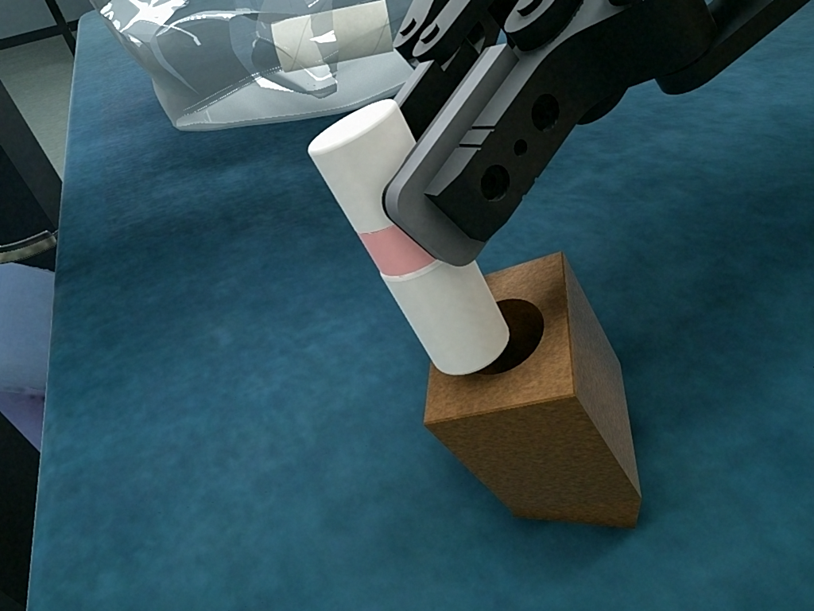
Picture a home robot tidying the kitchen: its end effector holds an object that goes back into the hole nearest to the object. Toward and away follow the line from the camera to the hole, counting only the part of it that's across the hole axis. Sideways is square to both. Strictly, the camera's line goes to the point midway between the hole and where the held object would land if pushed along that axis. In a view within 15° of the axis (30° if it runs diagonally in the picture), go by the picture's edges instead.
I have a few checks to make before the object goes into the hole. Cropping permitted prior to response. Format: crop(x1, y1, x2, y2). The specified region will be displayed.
crop(250, 30, 710, 490)
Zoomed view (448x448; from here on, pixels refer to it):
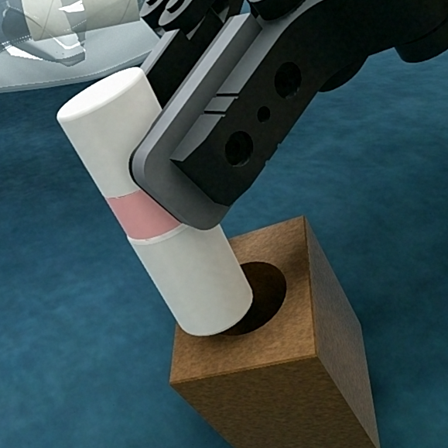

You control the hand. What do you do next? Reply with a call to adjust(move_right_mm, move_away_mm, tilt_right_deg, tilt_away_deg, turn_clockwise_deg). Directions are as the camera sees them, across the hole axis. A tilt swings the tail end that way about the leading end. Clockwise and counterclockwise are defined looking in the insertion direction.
adjust(7.3, 2.6, -7, -9, 0)
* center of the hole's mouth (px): (243, 297)
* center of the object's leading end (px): (216, 308)
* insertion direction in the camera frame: [0.51, 0.61, 0.60]
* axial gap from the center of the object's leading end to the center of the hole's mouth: 4.7 mm
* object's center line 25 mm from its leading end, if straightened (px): (167, 245)
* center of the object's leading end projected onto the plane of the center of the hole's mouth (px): (224, 319)
